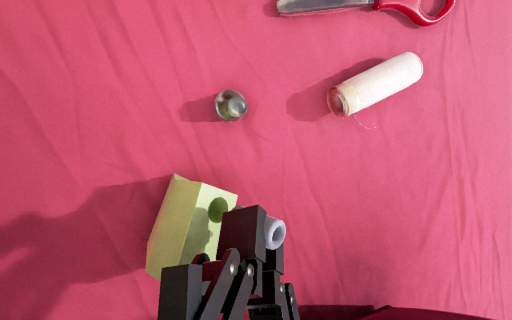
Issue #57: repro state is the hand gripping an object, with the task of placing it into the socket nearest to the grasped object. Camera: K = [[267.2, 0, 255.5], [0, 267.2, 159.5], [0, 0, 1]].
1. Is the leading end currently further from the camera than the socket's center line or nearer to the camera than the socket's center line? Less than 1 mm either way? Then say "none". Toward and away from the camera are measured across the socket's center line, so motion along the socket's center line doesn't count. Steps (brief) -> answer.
Leading end at x=236, y=217, socket at x=218, y=210
Gap along the axis ≈ 16.5 mm
Pushed straight in, it lands at x=214, y=212
Its miss has a component of 3.6 px nearer to the camera
Scale that way ≈ 1.5 px/mm
Offset = 3.6 / 1.5 = 2.4 mm
So: Nearer

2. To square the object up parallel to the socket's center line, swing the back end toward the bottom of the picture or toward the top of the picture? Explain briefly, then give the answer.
Leading end at x=236, y=217
20 mm back along its center line: x=268, y=231
If it were straight, that would be at x=268, y=225
The difference has a component of 6.3 px toward the bottom of the picture
At about 2.47 px/mm, that's 6.3 / 2.47 = 2.6 mm
Its back end leans asin(2.6 / 20) = 7° that way, so its leading end points toward the top of the picture
So: Up

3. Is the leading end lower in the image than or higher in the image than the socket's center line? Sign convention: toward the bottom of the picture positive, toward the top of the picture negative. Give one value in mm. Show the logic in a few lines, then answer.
Leading end at x=236, y=217, socket at x=218, y=210
Gap along the axis ≈ 16.5 mm
Pushed straight in, it lands at x=214, y=212
Its miss has a component of 3.6 px toward the bottom of the picture
Scale that way ≈ 2.0 px/mm
Offset = 3.6 / 2.0 = 1.8 mm
So: +1.8

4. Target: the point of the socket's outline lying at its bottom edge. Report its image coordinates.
x=215, y=223

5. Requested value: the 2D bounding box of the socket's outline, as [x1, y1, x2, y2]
[207, 197, 228, 223]

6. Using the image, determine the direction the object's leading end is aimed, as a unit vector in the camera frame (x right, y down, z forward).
[-0.73, -0.14, 0.67]

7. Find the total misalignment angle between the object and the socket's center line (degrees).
8 deg
